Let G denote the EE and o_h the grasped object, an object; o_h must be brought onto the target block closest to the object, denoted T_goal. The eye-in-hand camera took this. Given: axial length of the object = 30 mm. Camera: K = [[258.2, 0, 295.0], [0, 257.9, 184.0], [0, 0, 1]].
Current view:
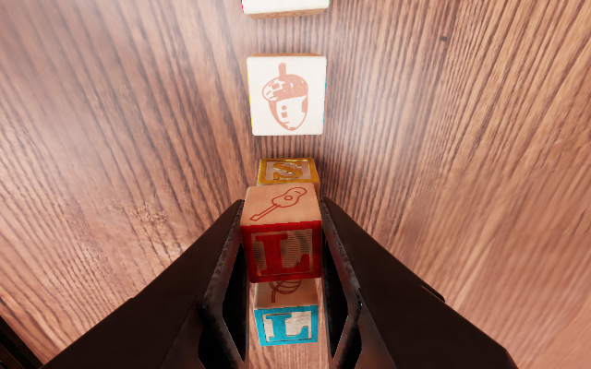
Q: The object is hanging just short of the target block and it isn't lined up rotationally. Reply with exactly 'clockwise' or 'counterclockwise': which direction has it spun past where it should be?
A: counterclockwise
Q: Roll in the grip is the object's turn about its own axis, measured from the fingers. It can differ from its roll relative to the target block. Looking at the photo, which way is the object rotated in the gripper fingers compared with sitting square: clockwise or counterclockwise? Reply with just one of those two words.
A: counterclockwise
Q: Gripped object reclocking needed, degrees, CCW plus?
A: -2°
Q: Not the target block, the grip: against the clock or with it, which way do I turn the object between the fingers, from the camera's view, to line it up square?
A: with
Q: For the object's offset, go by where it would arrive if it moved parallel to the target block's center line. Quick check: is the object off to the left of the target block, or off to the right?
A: It's off to the left.
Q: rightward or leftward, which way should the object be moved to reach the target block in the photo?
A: rightward
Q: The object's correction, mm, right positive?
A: 3.2 mm
